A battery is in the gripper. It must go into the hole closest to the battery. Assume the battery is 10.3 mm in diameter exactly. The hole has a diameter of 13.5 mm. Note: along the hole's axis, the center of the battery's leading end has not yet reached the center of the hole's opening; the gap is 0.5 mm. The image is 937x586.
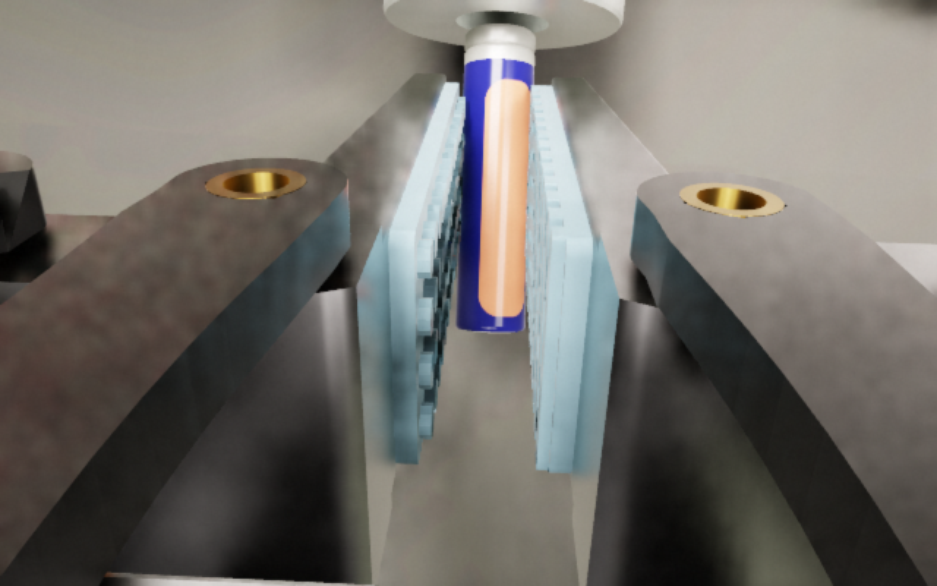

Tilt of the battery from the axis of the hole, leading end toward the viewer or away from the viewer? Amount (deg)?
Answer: 4° away
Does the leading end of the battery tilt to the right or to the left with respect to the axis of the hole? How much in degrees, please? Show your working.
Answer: Leading end at (500, 26)
30 mm back along its center line: (493, 232)
If it were straight, that would be at (489, 232)
The difference has a component of 4.2 px to the right
At about 6.73 px/mm, that's 4.2 / 6.73 = 0.6 mm
Its back end leans asin(0.6 / 30) = 1° that way, so its leading end points to the left
=> 1° left
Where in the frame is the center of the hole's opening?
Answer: (502, 23)
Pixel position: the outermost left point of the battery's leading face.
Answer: (465, 25)
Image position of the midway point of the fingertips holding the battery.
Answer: (495, 161)
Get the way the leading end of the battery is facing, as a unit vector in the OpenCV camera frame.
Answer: [0.03, -1.00, -0.03]
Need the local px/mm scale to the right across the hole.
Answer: 6.8
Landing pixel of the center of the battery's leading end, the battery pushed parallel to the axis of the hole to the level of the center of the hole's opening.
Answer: (500, 23)
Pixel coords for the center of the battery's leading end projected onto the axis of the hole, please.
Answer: (502, 26)
